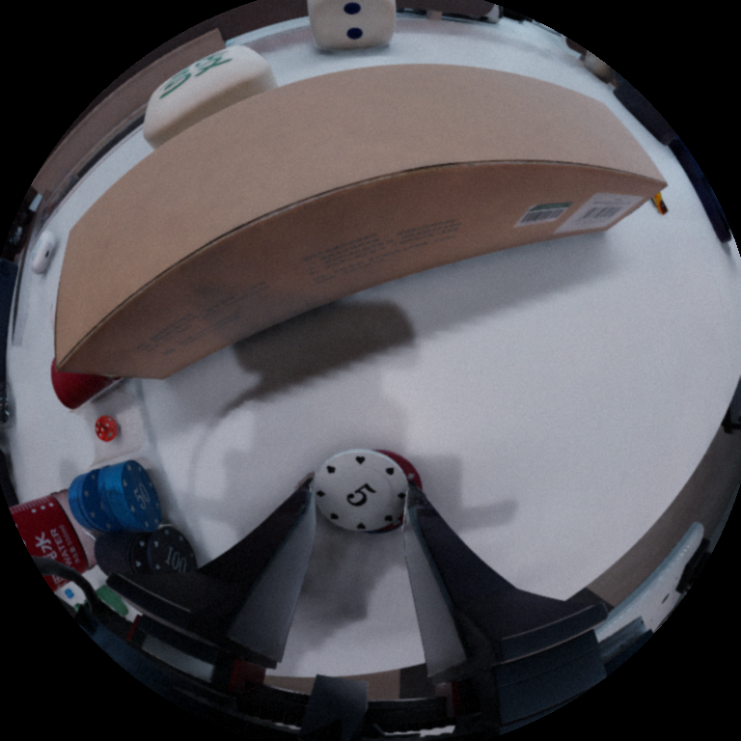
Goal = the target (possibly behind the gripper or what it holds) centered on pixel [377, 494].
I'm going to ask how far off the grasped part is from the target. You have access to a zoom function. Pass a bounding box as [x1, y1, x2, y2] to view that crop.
[260, 350, 510, 600]
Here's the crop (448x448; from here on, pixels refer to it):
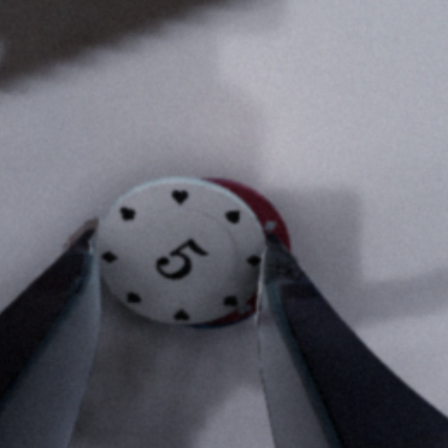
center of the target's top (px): x=209, y=258
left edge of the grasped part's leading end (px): x=97, y=247
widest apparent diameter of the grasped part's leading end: 168 px
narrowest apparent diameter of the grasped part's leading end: 141 px
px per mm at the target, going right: 4.2
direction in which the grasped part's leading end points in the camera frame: [0.03, -0.08, 1.00]
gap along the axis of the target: 3 mm
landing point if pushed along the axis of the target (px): x=181, y=248
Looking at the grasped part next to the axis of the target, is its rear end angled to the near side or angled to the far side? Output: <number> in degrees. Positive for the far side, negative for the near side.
+7
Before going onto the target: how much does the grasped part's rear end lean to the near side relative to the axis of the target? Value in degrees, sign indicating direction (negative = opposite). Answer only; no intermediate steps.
-7
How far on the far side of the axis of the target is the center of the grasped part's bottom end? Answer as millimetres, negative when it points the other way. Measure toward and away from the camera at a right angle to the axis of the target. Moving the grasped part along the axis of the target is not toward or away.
-2
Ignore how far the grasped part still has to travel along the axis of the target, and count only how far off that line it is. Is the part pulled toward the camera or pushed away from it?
pulled
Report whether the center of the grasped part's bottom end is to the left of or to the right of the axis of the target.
left
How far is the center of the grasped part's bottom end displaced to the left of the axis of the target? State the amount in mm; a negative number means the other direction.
+7
